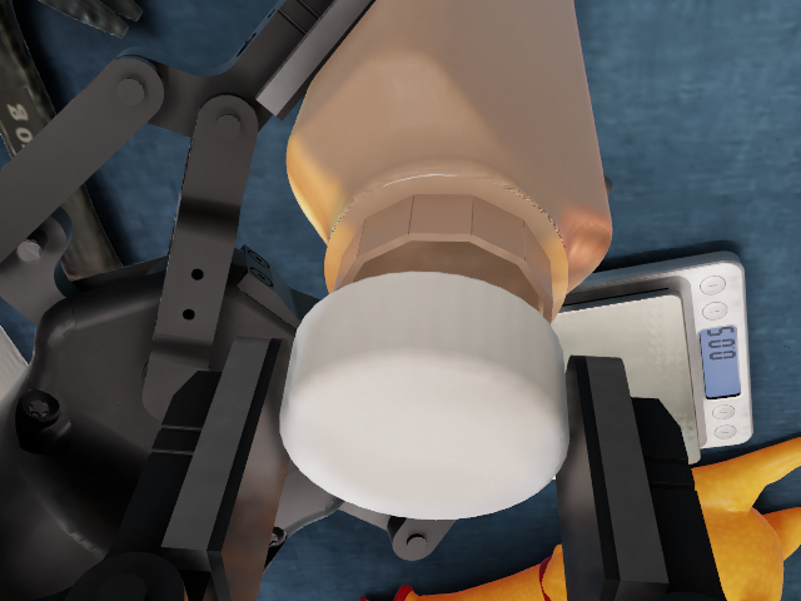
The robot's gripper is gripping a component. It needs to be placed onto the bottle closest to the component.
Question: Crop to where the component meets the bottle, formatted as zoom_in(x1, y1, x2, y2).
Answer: zoom_in(200, 100, 660, 560)
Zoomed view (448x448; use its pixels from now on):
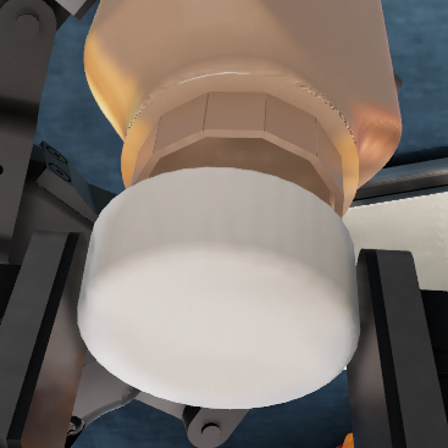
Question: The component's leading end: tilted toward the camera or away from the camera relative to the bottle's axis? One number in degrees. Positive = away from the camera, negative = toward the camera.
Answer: -7
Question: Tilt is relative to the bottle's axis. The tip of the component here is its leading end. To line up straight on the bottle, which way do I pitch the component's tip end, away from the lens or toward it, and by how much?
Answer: Away from the lens, 7°
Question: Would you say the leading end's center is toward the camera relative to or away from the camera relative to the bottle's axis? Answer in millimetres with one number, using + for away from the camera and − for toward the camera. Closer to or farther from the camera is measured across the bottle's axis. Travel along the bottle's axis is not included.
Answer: 0.2
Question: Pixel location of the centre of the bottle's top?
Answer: (235, 215)
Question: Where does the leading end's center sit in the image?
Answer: (222, 257)
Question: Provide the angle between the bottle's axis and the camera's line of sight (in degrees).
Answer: 42°
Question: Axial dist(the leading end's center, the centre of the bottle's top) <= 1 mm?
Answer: no
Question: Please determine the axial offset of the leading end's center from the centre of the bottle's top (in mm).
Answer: 9.7 mm
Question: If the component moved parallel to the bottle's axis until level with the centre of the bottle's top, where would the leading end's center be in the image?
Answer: (226, 215)
